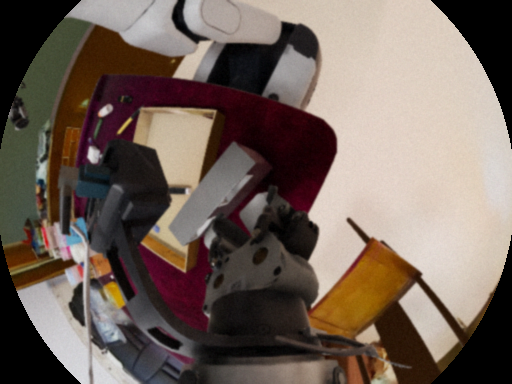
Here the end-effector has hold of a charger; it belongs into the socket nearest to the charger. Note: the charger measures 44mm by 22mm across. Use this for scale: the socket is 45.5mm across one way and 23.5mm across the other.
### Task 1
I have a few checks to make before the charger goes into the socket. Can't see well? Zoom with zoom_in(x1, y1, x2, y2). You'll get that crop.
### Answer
zoom_in(200, 150, 300, 250)
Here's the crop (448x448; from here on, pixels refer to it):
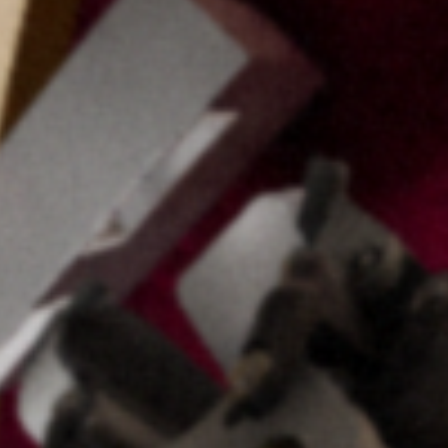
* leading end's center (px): x=242, y=233
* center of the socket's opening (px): x=160, y=182
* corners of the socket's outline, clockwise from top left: x=199, y=122, x=228, y=121, x=127, y=233, x=90, y=245
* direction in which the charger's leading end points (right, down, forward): [-0.53, -0.78, 0.33]
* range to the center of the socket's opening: 21.9 cm
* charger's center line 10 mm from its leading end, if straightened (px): x=269, y=261
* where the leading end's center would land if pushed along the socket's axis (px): x=174, y=163
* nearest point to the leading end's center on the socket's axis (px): x=226, y=251
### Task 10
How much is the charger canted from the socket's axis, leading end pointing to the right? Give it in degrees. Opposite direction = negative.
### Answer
10
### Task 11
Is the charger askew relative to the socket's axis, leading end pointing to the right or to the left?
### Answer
right
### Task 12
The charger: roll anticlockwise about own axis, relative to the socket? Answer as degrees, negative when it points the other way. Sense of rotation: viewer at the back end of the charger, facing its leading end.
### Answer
16
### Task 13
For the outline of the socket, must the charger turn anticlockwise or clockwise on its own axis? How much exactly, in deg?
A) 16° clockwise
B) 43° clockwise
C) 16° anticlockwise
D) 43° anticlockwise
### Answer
A
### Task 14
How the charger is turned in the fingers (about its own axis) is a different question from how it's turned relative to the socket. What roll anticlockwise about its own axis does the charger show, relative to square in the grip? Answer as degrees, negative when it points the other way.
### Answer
17
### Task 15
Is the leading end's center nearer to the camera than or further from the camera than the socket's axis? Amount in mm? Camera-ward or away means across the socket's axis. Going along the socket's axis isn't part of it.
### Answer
Hard to tell from this view: somewhere between 23 mm nearer and 0 mm. A closer look or another angle would help.
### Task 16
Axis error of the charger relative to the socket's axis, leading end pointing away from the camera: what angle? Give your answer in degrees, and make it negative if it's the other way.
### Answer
10
